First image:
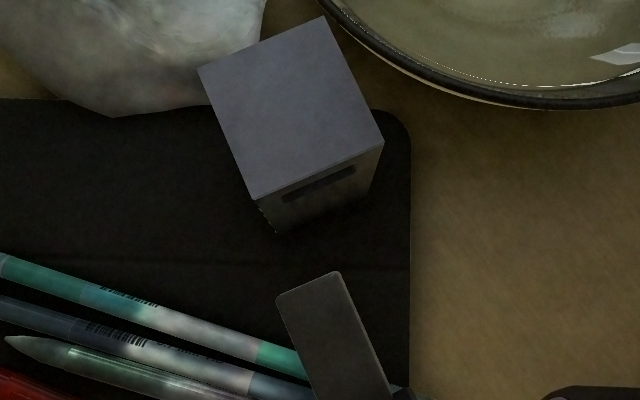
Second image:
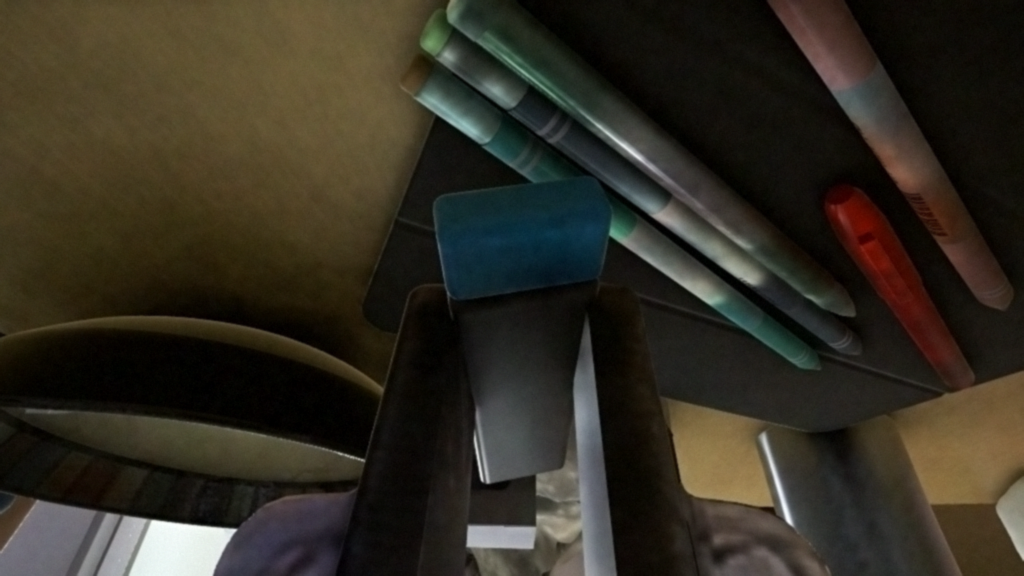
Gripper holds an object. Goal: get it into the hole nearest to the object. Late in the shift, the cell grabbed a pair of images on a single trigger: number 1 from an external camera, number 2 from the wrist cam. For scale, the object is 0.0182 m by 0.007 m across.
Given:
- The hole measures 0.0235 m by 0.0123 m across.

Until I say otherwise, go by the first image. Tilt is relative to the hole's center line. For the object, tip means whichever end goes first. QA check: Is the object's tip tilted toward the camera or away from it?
The tip is tilted 5° toward the camera.
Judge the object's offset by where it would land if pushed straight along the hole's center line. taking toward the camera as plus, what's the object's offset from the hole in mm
+6 mm
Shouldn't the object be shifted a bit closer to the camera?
No
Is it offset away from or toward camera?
Toward
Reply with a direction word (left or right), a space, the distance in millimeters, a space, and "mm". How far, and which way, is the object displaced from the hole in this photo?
left 14 mm
